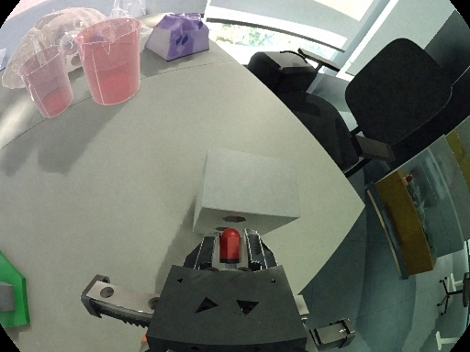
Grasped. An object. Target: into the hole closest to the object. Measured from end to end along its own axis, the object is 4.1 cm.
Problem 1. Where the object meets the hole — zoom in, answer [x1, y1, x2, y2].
[190, 180, 290, 280]
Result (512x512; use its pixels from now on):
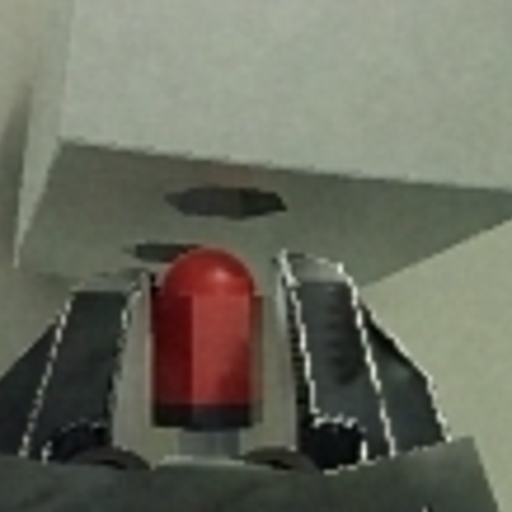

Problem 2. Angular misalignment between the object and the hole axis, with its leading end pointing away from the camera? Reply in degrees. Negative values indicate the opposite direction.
-8

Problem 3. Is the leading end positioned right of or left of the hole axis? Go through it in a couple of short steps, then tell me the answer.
Leading end at (207, 248), hole at (226, 203)
Gap along the axis ≈ 7.5 mm
Pushed straight in, it lands at (209, 196)
Its miss has a component of 16.5 px left
Scale that way ≈ 6.97 px/mm
Offset = 16.5 / 6.97 = 2.4 mm
So: left

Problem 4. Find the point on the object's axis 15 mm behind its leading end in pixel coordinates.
(208, 354)

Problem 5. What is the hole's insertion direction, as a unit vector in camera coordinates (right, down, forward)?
[0.03, -0.88, 0.47]
